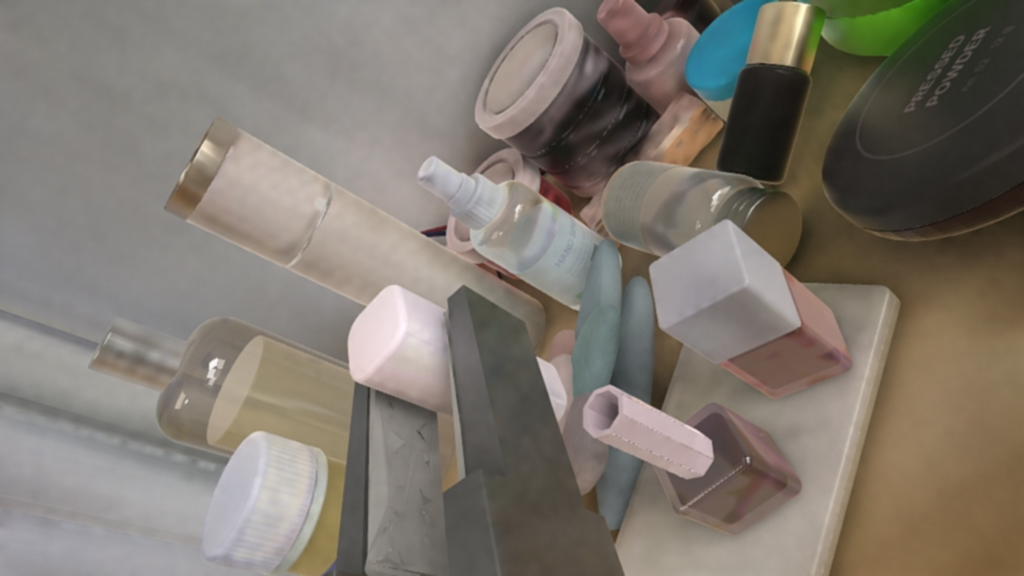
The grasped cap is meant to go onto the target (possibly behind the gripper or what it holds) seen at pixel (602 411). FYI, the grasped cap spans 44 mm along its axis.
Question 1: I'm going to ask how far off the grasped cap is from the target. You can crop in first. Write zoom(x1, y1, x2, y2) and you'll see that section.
zoom(320, 146, 750, 576)
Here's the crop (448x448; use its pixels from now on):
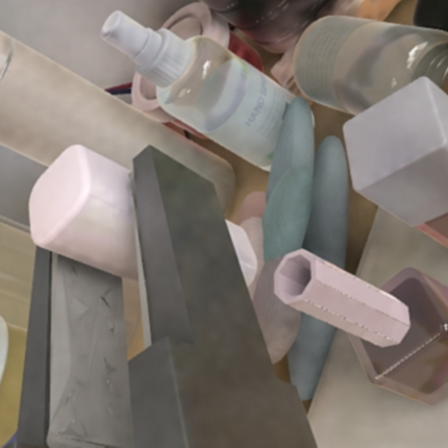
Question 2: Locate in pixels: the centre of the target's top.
(294, 276)
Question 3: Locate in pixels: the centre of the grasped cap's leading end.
(225, 268)
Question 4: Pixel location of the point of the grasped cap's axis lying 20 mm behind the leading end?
(155, 237)
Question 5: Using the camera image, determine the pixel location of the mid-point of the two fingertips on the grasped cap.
(123, 218)
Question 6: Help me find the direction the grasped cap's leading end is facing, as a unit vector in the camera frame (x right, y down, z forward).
[0.69, 0.41, 0.59]
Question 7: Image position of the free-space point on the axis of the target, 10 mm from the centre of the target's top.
(266, 262)
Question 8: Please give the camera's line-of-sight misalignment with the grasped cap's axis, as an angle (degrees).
46
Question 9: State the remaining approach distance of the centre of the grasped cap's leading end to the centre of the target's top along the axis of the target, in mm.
27.6 mm
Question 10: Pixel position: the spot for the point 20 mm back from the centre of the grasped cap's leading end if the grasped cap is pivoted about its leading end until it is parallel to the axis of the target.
(151, 234)
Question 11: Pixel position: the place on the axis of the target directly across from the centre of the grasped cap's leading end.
(212, 236)
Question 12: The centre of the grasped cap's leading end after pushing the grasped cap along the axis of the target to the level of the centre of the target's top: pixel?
(310, 306)
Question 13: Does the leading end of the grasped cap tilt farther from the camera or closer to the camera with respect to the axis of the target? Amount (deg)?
5° farther
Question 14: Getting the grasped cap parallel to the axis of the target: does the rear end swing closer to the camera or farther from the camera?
Farther
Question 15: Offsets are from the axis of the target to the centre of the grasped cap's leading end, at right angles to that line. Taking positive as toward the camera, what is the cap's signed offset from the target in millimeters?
+8.8 mm
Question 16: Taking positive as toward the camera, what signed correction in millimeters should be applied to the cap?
-8.8 mm
